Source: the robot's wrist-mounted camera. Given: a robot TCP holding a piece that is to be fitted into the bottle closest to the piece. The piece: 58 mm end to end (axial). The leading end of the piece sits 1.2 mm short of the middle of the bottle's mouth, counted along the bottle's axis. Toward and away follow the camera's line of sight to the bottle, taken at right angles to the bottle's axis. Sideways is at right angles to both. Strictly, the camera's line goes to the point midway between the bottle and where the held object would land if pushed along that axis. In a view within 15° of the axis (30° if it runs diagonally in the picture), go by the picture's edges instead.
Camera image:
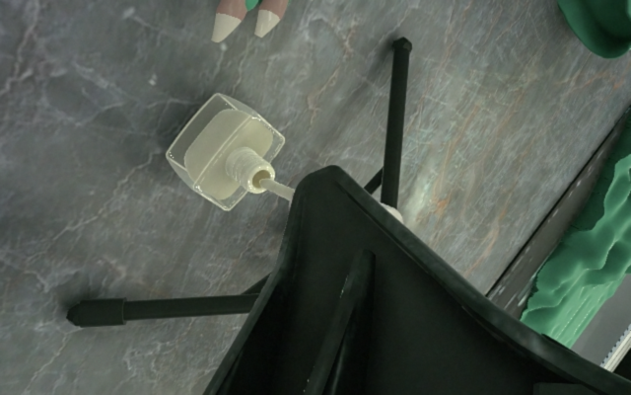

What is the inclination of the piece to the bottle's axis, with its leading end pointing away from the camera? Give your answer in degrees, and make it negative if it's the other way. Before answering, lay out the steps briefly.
If it were straight, the piece would be seen about 40° from end-on
It's seen about 35° from end-on
Its rear end leans 40 - 35 = 5° toward the camera, so its leading end points away from the camera
So: +5

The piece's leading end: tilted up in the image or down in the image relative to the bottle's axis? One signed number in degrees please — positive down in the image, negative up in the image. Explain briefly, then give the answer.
Leading end at [262, 181]
10 mm back along its center line: [278, 188]
If it were straight, that would be at [278, 193]
The difference has a component of 3.7 px up in the image
At about 3.11 px/mm, that's 3.7 / 3.11 = 1.2 mm
Its rear end leans asin(1.2 / 10) = 7° that way, so its leading end points down in the image
So: +7

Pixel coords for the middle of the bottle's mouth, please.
[261, 179]

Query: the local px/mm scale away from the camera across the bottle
2.3

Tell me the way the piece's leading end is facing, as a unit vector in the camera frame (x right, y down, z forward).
[-0.60, -0.27, 0.75]

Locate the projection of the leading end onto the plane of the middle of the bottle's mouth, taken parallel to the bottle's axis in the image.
[260, 180]
